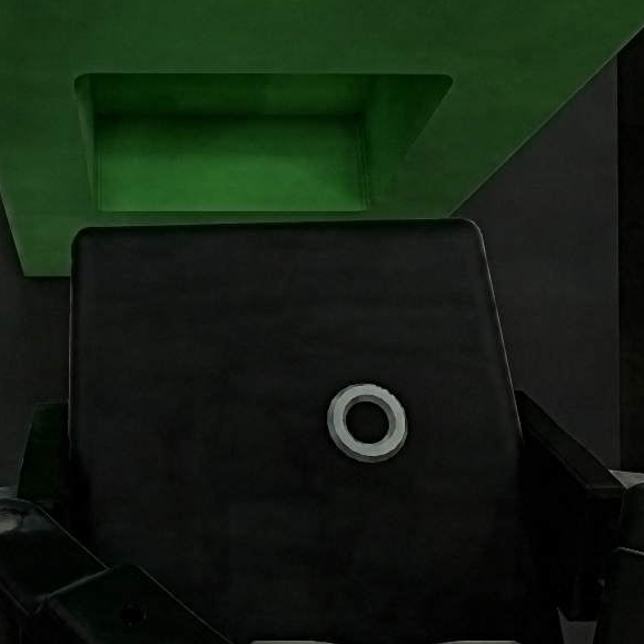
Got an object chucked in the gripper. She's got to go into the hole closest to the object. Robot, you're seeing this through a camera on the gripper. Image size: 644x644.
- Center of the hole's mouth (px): (246, 153)
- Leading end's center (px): (258, 294)
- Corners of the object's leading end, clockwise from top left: (76, 220), (492, 211), (387, 347), (90, 354)
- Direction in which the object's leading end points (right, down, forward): [-0.02, -0.91, 0.42]
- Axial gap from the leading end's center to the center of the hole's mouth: 36 mm
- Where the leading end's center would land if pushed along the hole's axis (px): (250, 142)
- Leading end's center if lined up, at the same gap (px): (254, 302)
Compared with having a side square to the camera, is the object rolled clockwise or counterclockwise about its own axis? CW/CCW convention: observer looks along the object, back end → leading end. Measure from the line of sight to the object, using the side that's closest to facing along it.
Clockwise
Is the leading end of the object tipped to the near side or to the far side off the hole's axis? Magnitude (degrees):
Far side, 7 deg
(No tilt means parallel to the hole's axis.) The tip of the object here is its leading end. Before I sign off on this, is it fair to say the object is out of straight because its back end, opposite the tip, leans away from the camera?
No
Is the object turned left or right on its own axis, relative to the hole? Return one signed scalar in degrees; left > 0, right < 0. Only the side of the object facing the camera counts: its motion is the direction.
1
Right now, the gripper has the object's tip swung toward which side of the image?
Left
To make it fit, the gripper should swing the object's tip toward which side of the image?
Right
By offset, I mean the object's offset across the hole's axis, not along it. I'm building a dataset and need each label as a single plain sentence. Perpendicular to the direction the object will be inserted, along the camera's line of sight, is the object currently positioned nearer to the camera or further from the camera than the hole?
It is positioned nearer to the camera.
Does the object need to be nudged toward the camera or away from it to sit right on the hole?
Away from it
